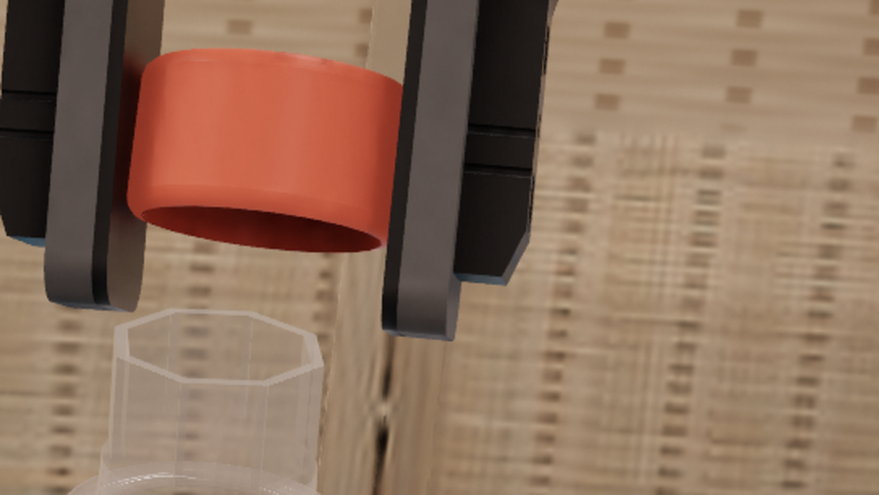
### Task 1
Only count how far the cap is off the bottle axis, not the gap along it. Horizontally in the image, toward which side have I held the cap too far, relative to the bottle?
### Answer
The right.
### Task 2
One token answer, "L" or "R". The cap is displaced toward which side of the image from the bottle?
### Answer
R
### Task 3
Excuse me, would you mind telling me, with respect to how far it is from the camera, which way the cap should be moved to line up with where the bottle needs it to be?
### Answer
Farther from the camera
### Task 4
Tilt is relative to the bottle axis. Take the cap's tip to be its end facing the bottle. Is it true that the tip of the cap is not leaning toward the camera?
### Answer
No
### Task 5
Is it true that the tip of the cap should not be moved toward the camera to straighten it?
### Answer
Yes
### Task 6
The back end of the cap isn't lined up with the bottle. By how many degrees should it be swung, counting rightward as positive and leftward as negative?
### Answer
-3°
